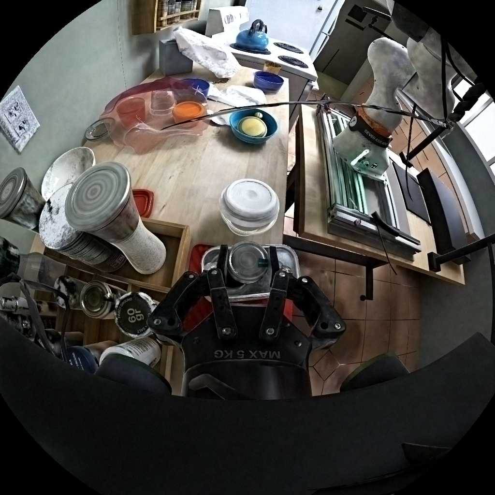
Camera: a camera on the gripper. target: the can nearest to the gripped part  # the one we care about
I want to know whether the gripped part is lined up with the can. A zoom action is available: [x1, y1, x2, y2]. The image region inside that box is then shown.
[200, 220, 310, 330]
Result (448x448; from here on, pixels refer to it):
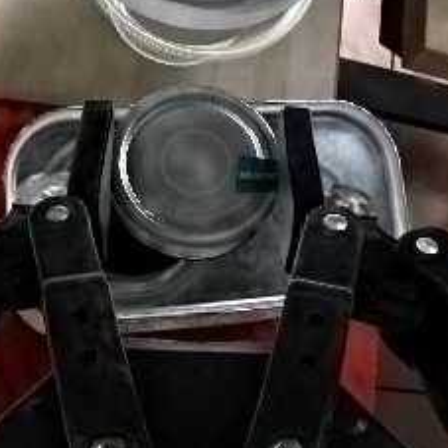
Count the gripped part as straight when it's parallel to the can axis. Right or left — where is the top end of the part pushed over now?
It is pushed over to the left.
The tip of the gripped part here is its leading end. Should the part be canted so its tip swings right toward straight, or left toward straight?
Left
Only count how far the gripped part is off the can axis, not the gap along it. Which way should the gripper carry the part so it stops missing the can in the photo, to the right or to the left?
It should carry it to the left.
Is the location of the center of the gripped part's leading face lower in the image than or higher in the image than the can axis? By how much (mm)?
5.5 mm higher
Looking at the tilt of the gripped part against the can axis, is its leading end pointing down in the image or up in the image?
Down
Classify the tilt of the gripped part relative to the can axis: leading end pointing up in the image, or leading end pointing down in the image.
Down
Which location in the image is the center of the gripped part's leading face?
(191, 180)
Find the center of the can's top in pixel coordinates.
(132, 203)
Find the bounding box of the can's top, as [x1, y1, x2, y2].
[59, 133, 204, 276]
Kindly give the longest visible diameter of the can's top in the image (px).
148
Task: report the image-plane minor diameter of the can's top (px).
141
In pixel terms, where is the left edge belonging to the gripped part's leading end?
(108, 180)
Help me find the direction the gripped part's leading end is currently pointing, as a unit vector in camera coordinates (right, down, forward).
[-0.09, 0.43, 0.90]
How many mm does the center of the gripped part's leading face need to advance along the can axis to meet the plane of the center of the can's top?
Hard to tell when looking along the axis: probably 0 to 9 mm. A side view would settle it.
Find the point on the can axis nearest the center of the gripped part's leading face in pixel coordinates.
(135, 199)
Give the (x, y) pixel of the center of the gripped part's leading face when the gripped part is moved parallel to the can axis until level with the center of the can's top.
(187, 185)
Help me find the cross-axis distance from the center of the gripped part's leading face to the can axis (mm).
15.5
